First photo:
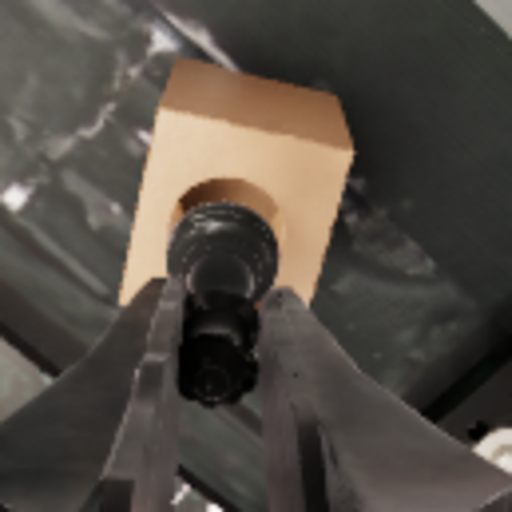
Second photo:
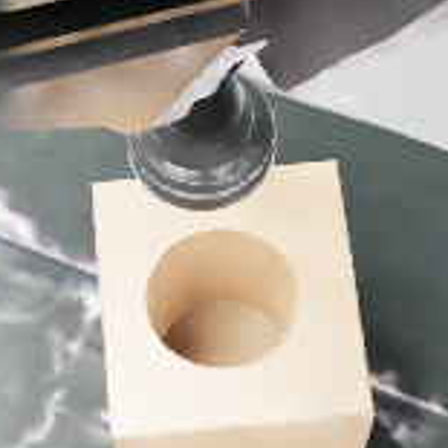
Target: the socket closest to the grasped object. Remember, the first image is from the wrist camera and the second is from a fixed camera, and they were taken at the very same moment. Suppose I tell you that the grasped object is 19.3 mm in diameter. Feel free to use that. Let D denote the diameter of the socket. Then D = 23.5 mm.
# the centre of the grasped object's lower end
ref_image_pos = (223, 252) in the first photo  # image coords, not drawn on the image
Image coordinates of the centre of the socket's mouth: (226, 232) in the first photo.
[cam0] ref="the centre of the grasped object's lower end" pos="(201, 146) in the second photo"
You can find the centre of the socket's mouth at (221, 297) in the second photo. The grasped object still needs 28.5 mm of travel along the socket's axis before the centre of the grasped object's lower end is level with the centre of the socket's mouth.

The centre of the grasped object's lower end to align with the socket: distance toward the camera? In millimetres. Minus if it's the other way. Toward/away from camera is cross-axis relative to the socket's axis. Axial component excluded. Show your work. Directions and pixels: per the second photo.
The second photo: leading end at (201, 146), socket at (221, 297)
The first photo: leading end at (223, 252), socket at (226, 232)
Let g be the gap along the axis, d the offset away from the second photo's camera, and s the offset to the right in the second photo
s ≈ -1.9 mm
In the second photo it looks 19.6 mm out along the axis: 0.45 g + 0.89 d + 0.01 s = 19.6
In the first photo it looks 3.4 mm out along the axis: 0.38 g - 0.91 d + 0.19 s = 3.4
Solving: g = 28.4 mm, d = 7.7 mm
Final answer: 7.7
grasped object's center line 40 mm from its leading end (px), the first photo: (212, 385)
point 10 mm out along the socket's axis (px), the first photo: (224, 252)
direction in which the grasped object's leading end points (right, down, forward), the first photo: [0.02, -0.41, 0.91]
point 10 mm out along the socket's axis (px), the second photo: (220, 266)
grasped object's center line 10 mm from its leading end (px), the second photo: (200, 104)
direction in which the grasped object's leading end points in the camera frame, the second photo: [-0.01, 0.25, 0.97]
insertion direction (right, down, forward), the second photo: [0.00, 0.31, 0.95]
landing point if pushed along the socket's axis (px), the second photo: (207, 253)
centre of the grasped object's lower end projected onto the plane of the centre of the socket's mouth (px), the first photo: (227, 195)
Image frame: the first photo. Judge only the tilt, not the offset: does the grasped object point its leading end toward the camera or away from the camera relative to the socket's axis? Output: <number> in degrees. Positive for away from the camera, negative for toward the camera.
-3
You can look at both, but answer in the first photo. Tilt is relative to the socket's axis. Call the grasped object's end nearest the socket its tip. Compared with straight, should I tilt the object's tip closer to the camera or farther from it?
Farther from the camera.
